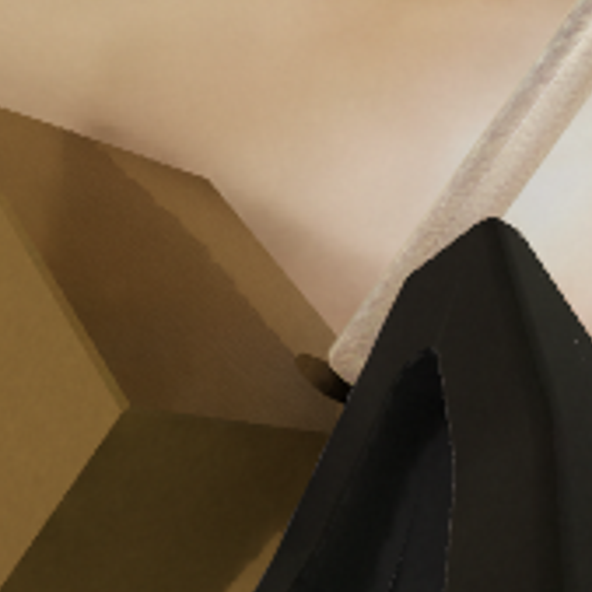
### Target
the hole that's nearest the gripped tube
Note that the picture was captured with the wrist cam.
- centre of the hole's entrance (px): (327, 379)
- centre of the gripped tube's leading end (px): (351, 373)
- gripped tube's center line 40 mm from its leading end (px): (569, 68)
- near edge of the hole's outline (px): (318, 391)
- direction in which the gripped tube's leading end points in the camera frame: [-0.57, 0.81, 0.14]
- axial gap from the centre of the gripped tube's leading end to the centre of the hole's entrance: 2.8 mm
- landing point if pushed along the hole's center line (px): (336, 394)
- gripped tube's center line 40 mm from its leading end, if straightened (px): (572, 70)
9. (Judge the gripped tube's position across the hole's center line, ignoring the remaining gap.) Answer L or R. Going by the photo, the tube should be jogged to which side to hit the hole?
L
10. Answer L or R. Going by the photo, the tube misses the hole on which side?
R
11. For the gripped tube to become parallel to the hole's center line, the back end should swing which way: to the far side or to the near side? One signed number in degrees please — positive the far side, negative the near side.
-1
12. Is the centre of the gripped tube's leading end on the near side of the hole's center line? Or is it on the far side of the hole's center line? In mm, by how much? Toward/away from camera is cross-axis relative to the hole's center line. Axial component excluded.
near side, 2.0 mm
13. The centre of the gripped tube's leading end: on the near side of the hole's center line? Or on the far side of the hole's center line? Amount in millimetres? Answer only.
near side, 2.0 mm
